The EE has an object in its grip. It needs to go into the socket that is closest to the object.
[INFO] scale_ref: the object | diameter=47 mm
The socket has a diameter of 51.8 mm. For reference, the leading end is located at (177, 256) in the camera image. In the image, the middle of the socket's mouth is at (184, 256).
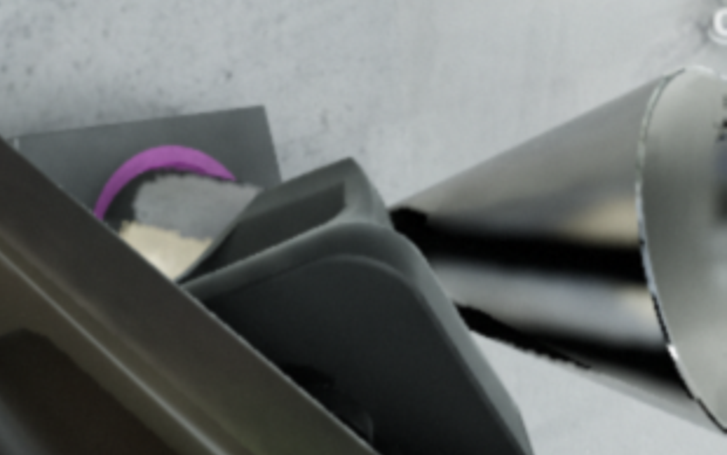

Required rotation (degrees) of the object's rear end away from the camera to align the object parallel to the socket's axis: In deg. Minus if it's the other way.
5
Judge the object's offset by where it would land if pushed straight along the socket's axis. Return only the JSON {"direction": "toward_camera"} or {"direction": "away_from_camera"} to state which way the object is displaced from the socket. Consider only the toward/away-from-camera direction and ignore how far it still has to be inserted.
{"direction": "toward_camera"}
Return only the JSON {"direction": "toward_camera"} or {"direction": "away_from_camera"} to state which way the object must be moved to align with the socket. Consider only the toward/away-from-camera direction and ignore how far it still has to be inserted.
{"direction": "away_from_camera"}
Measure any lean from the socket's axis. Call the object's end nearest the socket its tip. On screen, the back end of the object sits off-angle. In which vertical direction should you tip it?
Up
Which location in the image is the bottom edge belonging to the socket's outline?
(196, 356)
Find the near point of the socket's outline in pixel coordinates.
(103, 264)
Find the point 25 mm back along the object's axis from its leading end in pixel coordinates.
(238, 255)
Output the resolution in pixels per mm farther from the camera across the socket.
2.9
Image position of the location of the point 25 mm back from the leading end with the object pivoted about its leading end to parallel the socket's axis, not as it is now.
(244, 249)
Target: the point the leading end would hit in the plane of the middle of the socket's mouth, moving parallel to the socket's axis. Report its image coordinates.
(163, 257)
